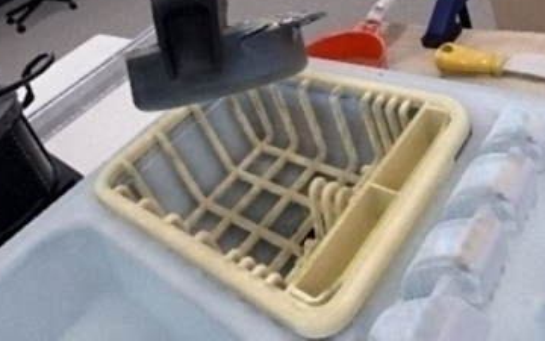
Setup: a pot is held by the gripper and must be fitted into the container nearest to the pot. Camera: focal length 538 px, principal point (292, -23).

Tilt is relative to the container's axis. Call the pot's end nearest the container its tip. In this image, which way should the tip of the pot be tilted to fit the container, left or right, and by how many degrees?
Right, 12 degrees
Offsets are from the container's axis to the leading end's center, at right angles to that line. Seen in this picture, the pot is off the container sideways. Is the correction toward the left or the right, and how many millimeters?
Toward the right, 6 mm
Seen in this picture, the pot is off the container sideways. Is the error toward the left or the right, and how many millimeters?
Toward the left, 6 mm
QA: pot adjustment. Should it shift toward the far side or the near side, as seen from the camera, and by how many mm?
Near side, 6 mm
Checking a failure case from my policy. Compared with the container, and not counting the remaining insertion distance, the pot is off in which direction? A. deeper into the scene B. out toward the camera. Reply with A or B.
A
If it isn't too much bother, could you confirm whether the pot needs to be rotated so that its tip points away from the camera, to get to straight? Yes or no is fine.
Yes
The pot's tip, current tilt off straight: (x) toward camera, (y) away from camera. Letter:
x
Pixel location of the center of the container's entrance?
(264, 145)
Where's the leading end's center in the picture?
(225, 90)
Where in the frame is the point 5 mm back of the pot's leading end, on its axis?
(223, 80)
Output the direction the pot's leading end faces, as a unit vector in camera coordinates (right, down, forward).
[0.24, 0.97, -0.10]
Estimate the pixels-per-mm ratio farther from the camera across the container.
1.1
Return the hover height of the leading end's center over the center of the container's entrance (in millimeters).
37
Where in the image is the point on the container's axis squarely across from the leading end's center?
(238, 89)
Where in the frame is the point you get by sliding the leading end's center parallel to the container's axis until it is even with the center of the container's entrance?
(250, 144)
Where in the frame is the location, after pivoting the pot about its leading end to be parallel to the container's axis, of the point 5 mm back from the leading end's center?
(221, 82)
